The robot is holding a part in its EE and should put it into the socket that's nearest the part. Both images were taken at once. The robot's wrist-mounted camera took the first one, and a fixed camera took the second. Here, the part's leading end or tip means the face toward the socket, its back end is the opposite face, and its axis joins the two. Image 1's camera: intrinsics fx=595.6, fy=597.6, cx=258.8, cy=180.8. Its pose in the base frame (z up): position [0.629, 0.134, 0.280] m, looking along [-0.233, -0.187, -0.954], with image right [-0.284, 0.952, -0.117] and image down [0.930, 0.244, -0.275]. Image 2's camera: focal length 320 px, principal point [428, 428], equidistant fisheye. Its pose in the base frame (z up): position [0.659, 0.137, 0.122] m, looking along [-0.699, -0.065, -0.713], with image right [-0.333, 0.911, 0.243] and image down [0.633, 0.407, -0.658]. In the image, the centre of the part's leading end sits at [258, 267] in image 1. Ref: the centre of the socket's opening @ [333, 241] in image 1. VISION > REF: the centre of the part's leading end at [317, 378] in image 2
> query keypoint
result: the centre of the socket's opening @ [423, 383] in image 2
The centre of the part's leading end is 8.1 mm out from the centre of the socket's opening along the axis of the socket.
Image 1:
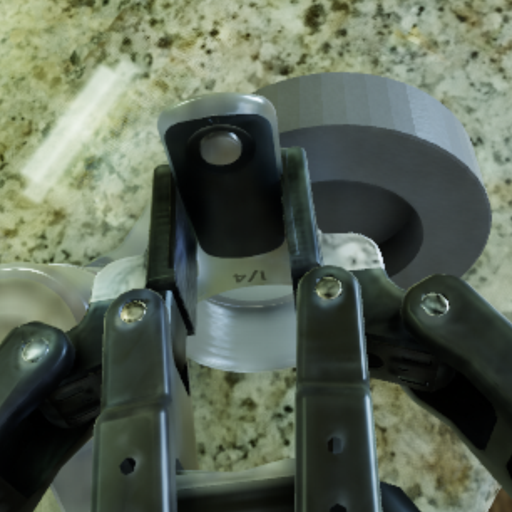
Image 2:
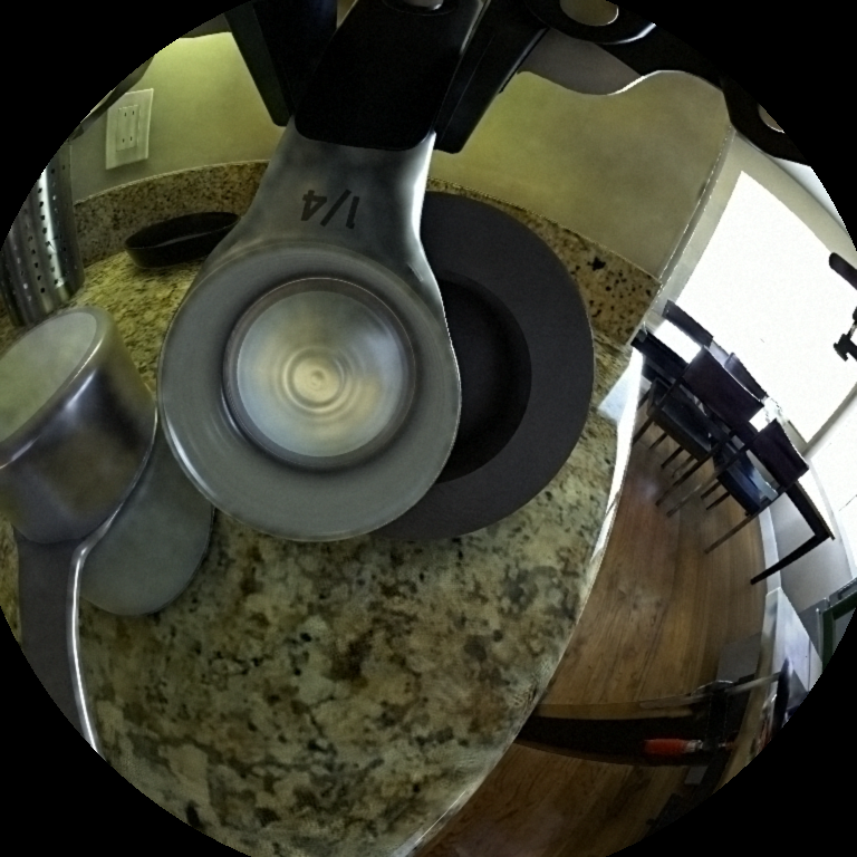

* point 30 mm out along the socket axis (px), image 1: [338, 315]
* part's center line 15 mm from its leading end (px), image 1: [261, 304]
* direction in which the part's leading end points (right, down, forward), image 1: [-0.06, -0.74, 0.67]
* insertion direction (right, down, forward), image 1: [0.04, -0.72, 0.69]
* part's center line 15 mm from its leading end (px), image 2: [305, 396]
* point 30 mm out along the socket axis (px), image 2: [433, 415]
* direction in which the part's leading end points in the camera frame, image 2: [-0.16, -0.39, 0.91]
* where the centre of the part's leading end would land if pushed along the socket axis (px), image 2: [324, 372]
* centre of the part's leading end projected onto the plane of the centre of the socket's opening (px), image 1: [259, 248]

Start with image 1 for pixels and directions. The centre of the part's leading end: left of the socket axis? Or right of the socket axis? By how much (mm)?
26.8 mm left

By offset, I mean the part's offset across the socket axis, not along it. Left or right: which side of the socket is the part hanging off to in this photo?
left

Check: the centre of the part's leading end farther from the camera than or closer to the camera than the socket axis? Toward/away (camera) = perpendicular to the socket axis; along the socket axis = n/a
farther

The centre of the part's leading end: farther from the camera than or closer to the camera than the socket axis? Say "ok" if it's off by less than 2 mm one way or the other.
farther

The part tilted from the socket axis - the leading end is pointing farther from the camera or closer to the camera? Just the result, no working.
closer

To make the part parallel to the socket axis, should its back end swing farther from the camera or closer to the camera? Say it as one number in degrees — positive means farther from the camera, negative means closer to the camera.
-2.2
